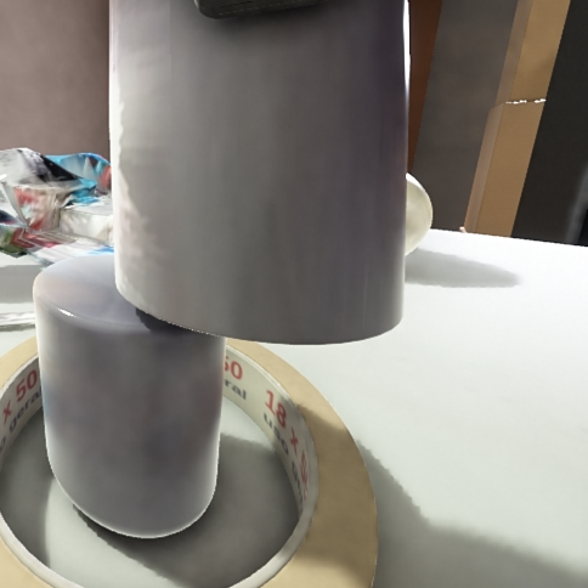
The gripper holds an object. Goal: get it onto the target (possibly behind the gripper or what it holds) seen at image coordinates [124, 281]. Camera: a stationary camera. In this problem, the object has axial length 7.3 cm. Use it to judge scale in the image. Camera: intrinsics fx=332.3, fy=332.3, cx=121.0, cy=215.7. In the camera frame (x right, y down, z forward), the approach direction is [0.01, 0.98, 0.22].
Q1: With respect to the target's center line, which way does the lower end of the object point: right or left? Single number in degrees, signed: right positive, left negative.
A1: 4
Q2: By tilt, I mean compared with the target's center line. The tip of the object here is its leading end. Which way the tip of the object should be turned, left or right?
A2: It should be turned to the left.
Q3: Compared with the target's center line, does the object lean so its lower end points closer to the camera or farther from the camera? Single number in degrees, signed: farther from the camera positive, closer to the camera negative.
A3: -2
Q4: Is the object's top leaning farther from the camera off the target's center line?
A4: Yes
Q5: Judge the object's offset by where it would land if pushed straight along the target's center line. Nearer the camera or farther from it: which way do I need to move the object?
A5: Farther from it.
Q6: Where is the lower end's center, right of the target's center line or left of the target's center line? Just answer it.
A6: Right
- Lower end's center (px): [235, 284]
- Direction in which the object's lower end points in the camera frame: [0.07, 0.98, 0.18]
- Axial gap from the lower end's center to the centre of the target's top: 6 mm
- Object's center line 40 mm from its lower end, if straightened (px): [250, 61]
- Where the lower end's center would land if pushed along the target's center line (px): [233, 311]
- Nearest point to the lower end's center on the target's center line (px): [124, 258]
